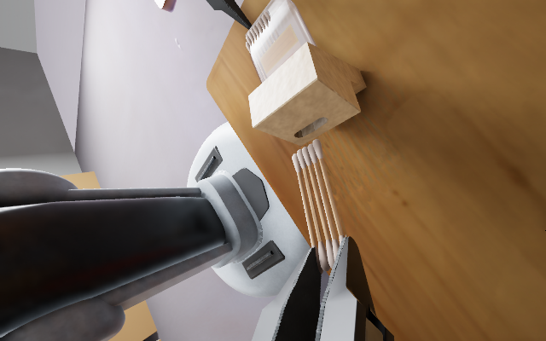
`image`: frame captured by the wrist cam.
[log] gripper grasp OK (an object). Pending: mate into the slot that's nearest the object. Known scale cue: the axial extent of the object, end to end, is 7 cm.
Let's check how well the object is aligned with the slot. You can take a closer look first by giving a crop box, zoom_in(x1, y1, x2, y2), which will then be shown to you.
zoom_in(220, 90, 450, 320)
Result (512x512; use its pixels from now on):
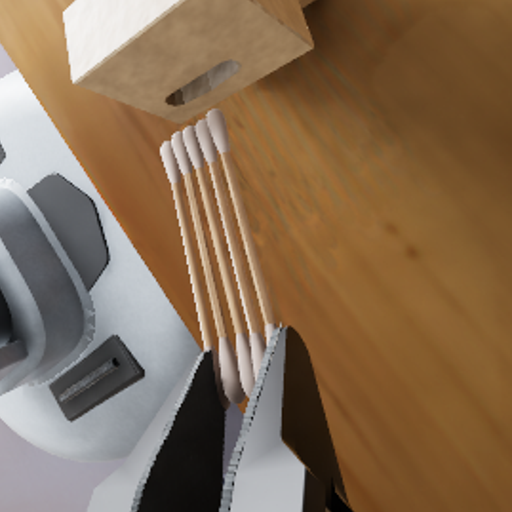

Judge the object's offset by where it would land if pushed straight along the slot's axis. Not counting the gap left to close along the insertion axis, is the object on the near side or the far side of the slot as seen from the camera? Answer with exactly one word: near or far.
near

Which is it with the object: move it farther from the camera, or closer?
Move it farther from the camera, 3 mm.

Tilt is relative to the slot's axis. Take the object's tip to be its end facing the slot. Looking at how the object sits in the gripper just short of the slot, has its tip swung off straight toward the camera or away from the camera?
Its tip has swung 7° away from the camera.

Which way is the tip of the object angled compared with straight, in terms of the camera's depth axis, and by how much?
Away from the camera, 7°

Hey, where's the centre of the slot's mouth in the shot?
(202, 85)

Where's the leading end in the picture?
(190, 124)

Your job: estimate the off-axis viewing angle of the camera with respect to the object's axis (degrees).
57

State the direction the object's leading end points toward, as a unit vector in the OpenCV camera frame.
[-0.12, -0.87, 0.48]

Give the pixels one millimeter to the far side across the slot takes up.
1.8

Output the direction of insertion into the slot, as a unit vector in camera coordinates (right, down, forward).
[-0.15, -0.91, 0.38]

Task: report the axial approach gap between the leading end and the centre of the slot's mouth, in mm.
13

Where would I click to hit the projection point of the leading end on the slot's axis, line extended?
(212, 124)

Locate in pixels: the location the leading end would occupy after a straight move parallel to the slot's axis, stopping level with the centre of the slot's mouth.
(181, 85)

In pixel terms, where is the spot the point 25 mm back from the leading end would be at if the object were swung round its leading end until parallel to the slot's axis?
(210, 211)
